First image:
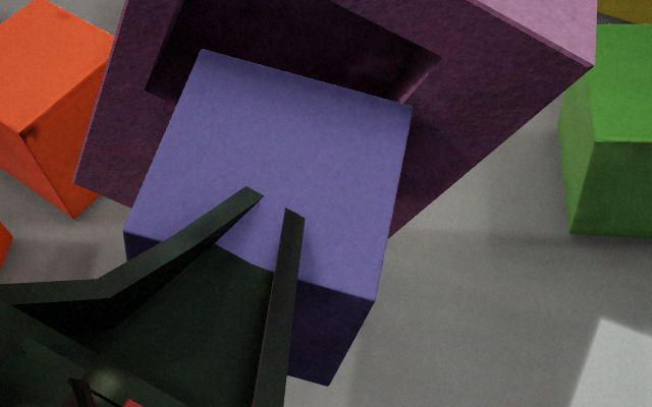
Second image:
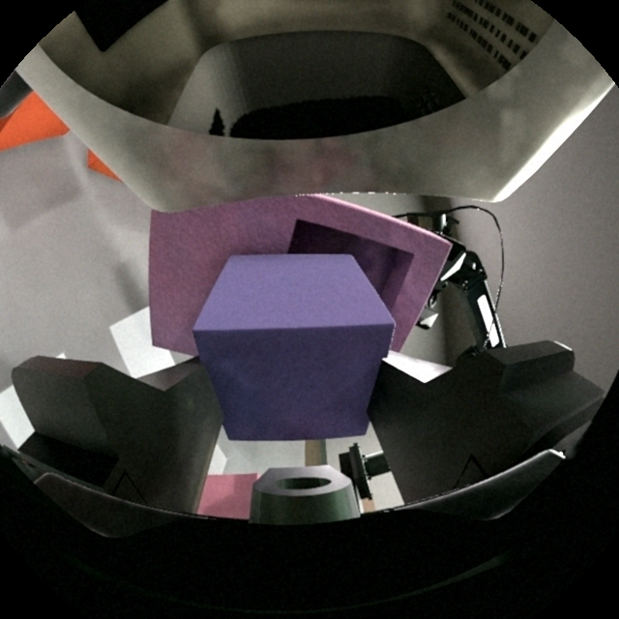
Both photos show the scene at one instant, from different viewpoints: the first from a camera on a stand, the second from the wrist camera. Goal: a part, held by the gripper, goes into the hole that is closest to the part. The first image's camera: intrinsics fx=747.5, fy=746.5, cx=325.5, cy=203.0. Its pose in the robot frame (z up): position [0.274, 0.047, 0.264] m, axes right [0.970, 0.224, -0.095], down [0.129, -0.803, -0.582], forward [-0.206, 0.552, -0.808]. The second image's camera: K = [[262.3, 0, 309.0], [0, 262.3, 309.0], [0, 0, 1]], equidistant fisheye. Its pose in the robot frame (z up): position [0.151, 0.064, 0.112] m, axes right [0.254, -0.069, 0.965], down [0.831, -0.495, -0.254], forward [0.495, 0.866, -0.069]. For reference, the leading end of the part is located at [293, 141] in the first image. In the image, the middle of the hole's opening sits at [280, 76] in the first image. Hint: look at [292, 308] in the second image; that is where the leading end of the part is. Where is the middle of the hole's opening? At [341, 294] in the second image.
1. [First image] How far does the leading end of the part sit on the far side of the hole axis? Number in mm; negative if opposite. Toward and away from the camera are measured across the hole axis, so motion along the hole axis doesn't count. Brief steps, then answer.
The first image: leading end at [293, 141], hole at [280, 76]
The second image: leading end at [292, 308], hole at [341, 294]
Let g be the gap along the axis, d the offset away from the first image's camera, and s the offset to the right in the first image
s ≈ 9.4 mm
In the first image it looks 17.0 mm out along the axis: 0.75 g + 0.66 d - 0.02 s = 17.0
In the second image it looks -26.1 mm across the axis (right is positive): -0.88 d - 0.47 s = -26.1
Solving: g = 1.2 mm, d = 24.6 mm
Answer: 24.6
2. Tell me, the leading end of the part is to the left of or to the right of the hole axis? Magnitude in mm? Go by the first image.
9.4 mm right
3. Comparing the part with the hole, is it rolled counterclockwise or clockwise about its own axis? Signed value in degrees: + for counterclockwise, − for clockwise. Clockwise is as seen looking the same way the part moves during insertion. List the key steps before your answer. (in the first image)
Across its leading end, its midline runs from [197, 113] to [388, 169]
Matched to the hole, that would run from [200, 98] to [380, 182]
So it's rolled about 14° counterclockwise
Answer: 14
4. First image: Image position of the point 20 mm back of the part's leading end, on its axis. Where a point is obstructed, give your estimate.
[276, 195]
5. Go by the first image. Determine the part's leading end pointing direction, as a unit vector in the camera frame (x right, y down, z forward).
[0.22, -0.80, 0.56]
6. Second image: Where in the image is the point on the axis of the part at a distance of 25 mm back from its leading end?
[294, 336]
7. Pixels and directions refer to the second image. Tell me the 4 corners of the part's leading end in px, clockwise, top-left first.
[229, 255], [354, 254], [343, 351], [242, 353]
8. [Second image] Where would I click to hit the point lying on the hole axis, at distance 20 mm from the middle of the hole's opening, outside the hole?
[349, 314]
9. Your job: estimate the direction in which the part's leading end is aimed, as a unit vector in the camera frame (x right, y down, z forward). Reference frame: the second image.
[-0.07, -0.50, 0.86]
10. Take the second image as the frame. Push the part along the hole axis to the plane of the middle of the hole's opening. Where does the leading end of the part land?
[292, 307]
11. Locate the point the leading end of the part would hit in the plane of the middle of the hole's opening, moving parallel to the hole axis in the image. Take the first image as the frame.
[294, 139]
